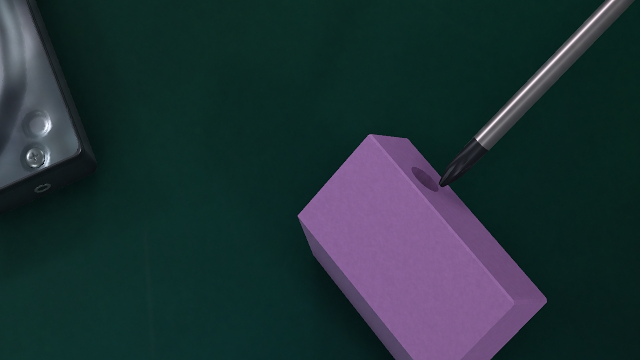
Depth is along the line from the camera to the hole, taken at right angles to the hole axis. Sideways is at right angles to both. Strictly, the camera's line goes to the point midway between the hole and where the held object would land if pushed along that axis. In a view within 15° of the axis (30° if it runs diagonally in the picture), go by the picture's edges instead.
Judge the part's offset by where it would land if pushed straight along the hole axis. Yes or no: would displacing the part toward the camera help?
Yes

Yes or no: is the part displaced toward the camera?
No

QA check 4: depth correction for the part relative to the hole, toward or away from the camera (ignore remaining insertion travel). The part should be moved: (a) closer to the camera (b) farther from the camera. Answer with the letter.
a

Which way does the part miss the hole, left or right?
right

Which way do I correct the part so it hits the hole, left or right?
left

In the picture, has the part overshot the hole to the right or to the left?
It has overshot to the right.

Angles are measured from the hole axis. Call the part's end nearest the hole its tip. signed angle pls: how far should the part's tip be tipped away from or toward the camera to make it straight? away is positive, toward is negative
+7°

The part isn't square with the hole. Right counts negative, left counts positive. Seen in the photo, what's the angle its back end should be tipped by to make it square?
2°
